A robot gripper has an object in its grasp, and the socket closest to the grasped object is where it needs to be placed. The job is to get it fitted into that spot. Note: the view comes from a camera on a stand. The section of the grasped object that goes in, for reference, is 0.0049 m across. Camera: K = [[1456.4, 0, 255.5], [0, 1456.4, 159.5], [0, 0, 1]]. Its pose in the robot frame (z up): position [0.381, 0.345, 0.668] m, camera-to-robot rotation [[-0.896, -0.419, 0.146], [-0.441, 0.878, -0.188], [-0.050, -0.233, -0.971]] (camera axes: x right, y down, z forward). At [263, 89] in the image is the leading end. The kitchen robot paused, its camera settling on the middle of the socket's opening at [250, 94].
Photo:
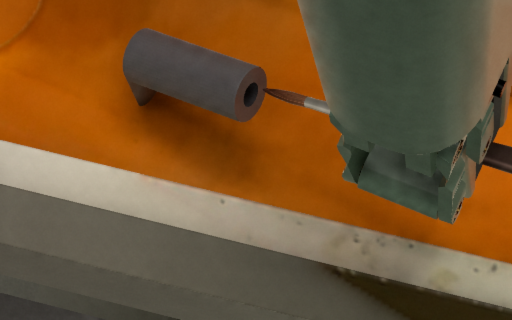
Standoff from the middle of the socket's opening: 2 mm
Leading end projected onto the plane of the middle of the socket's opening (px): [259, 88]
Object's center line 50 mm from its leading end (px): [385, 124]

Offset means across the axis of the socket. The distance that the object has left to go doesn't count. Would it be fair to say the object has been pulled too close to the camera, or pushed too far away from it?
pushed

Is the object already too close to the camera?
No

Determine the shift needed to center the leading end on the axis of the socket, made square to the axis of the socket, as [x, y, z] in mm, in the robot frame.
[1.0, 4.1, 2.8]

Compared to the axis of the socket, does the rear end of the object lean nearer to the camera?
Yes

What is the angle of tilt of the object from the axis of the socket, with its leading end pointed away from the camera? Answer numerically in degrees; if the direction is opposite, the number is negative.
5

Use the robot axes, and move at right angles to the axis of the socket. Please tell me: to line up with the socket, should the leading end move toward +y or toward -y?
+y

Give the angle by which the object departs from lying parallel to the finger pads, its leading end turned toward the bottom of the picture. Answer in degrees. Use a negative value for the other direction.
-1
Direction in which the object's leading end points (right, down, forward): [-0.80, -0.26, 0.54]
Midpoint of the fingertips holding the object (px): [455, 141]

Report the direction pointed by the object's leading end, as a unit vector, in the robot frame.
[0.91, 0.03, -0.42]

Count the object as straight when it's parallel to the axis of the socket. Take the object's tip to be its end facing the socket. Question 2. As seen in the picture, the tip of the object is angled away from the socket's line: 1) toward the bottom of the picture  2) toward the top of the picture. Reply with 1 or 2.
1

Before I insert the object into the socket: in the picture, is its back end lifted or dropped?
Lifted

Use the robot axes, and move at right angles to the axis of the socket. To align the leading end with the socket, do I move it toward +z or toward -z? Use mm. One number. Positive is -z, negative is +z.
-3
